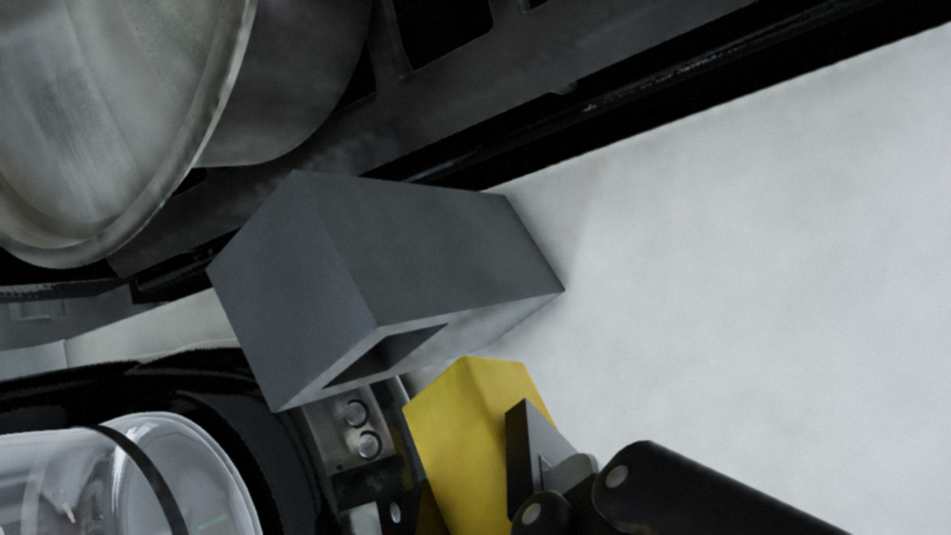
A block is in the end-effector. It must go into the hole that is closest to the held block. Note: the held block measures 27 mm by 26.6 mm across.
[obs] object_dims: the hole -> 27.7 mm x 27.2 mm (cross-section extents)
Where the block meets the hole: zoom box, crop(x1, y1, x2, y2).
crop(280, 215, 600, 535)
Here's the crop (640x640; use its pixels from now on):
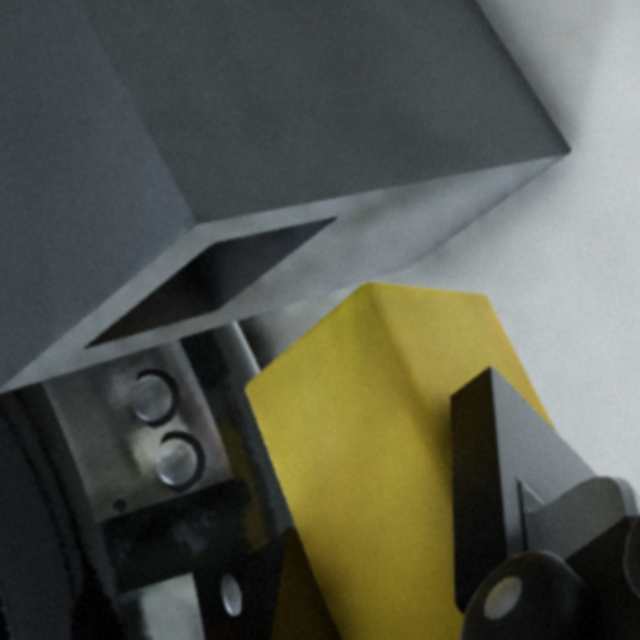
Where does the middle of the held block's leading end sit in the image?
[366, 336]
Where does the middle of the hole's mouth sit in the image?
[214, 280]
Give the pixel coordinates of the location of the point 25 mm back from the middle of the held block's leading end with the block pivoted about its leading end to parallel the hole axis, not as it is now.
[457, 497]
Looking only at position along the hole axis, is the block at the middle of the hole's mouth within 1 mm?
no
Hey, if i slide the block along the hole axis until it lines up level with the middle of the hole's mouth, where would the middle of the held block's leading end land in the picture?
[314, 243]
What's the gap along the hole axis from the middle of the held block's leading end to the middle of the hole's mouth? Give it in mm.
15 mm
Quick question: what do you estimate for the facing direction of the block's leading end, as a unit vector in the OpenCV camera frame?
[-0.39, -0.76, 0.52]
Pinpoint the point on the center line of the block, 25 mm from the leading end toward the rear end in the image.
[439, 500]
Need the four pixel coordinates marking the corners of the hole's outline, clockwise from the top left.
[80, 350], [212, 243], [340, 215], [216, 311]
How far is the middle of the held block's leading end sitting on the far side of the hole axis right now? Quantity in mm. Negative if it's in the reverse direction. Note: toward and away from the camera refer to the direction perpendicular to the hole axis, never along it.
11
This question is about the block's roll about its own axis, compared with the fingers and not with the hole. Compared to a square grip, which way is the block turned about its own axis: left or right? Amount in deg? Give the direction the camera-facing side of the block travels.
left, 11.7°
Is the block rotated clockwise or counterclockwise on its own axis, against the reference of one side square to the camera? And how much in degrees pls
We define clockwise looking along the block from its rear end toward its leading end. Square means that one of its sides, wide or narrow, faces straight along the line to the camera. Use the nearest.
counterclockwise, 35.7°
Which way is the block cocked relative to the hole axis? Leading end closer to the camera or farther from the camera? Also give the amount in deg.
farther, 15.3°
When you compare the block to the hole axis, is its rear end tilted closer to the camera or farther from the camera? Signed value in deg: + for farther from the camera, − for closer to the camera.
-15.3
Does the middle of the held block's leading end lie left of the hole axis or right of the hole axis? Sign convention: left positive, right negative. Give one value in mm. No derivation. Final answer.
-14
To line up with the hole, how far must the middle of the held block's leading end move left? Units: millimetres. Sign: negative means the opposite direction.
14
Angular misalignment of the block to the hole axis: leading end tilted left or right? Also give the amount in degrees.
right, 5.8°
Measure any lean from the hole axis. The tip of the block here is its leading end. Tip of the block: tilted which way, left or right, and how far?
5.8° to the right
